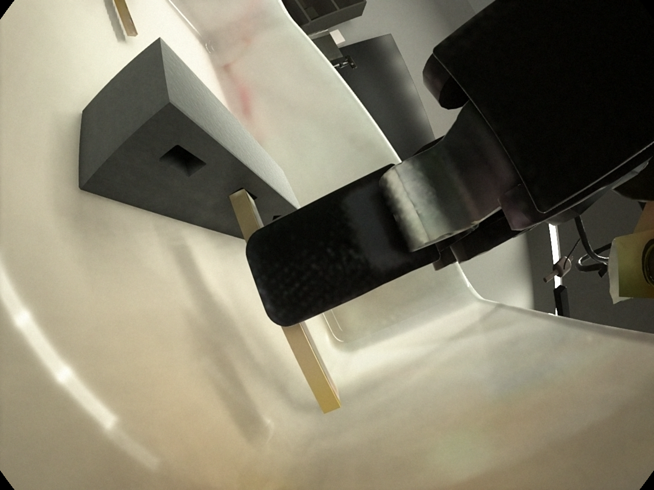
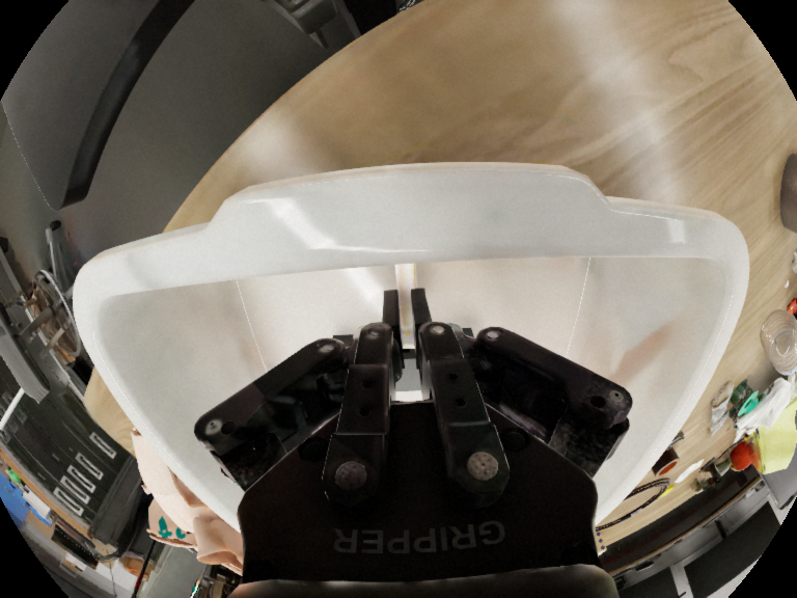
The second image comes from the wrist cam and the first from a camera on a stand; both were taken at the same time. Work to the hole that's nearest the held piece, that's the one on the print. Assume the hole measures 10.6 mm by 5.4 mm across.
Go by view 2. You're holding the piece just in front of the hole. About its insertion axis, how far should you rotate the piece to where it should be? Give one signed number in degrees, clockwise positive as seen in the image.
-11°

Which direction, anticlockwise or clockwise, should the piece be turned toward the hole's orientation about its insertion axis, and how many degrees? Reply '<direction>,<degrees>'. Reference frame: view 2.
anticlockwise,11

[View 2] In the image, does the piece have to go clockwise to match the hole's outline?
No.

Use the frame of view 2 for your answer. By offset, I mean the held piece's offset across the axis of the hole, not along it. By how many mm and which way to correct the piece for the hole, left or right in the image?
6.1 mm left

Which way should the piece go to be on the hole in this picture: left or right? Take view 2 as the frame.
left

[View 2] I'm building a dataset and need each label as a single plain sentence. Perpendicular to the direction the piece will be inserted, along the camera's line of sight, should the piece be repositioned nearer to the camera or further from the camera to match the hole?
It should be repositioned further from the camera.

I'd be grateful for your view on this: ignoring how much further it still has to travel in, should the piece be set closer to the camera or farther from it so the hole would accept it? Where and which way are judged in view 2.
farther

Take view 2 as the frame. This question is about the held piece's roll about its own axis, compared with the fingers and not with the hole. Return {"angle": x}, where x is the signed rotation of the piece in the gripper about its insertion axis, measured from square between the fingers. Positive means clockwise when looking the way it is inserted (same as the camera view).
{"angle": 12}
